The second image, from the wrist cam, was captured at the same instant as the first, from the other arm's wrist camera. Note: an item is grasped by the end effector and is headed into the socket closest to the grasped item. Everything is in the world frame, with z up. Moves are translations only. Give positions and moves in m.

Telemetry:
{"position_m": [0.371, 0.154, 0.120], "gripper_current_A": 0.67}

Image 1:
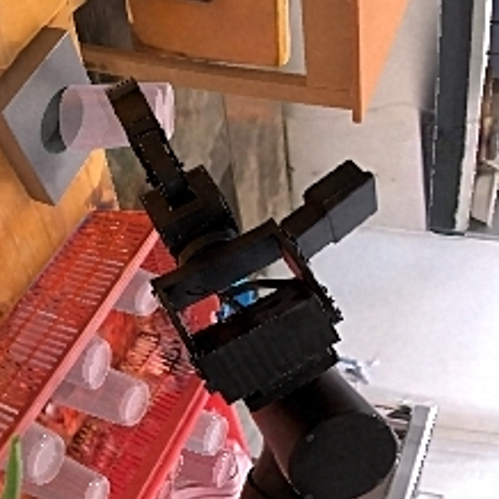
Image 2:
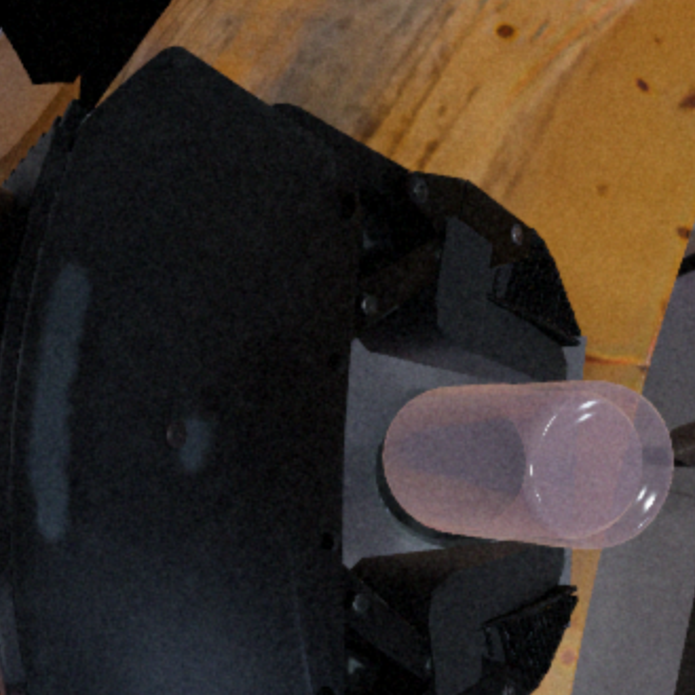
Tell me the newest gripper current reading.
0.67 A
